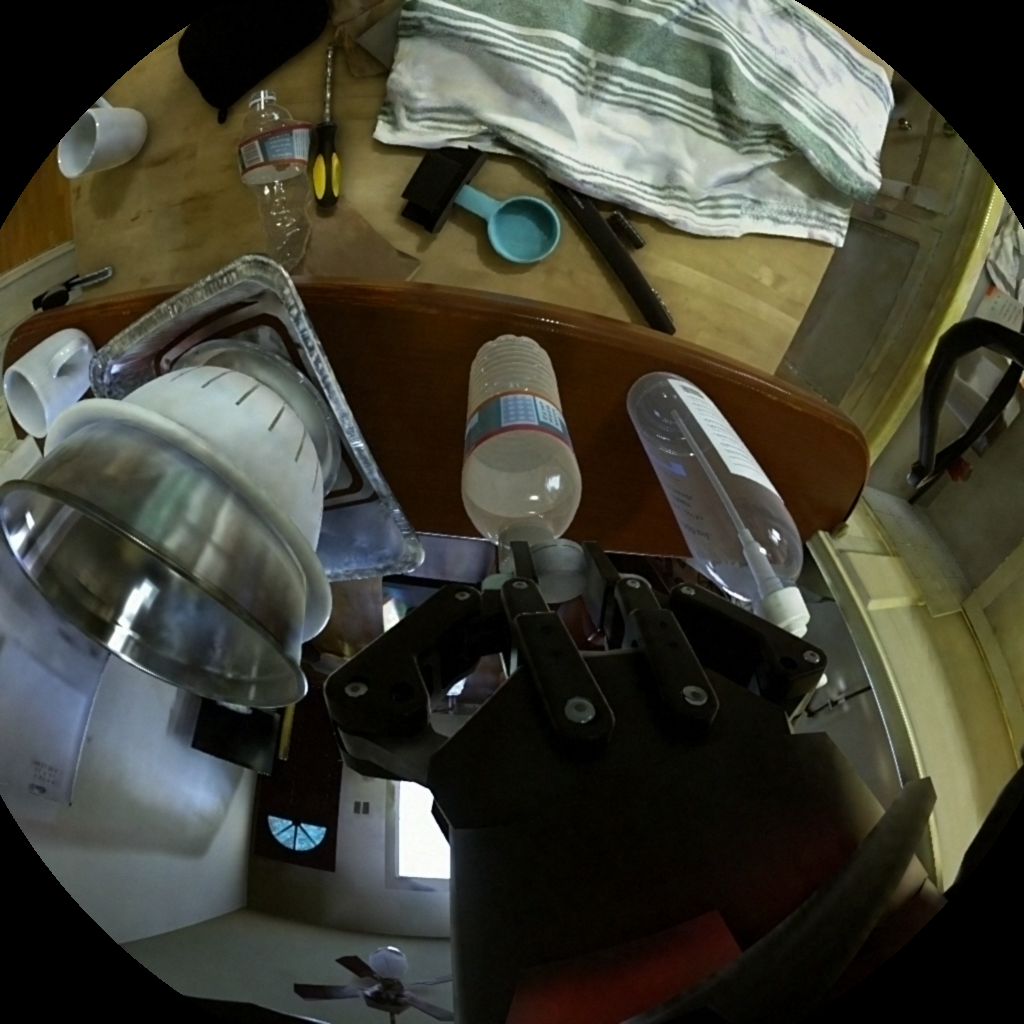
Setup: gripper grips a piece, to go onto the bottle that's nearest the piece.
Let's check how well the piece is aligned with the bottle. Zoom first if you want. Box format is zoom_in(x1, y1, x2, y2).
zoom_in(500, 460, 670, 630)
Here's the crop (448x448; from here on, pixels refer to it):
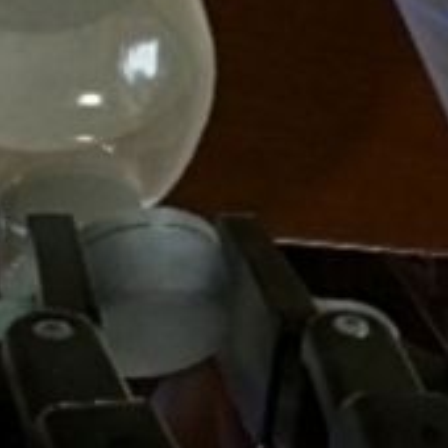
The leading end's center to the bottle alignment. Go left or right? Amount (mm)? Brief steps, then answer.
Leading end at (139, 258), bottle at (74, 283)
Gap along the axis ≈ 1.8 mm
Pushed straight on, it lands at (138, 249)
Its miss has a component of 67.1 px right
Scale that way ≈ 6.04 px/mm
Offset = 67.1 / 6.04 = 11.1 mm
=> 11.1 mm left
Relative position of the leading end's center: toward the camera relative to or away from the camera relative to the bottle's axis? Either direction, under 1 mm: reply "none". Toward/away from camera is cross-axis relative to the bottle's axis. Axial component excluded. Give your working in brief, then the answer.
Leading end at (139, 258), bottle at (74, 283)
Gap along the axis ≈ 1.8 mm
Pushed straight on, it lands at (138, 249)
Its miss has a component of 26.7 px toward the camera
Scale that way ≈ 3.57 px/mm
Offset = 26.7 / 3.57 = 7.5 mm
=> toward
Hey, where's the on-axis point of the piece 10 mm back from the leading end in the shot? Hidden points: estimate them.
(147, 308)
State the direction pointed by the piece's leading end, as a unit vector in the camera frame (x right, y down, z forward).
[-0.06, -0.71, 0.70]
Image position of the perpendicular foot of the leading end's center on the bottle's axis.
(75, 292)
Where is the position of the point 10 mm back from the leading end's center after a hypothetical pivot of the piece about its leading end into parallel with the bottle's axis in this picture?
(146, 309)
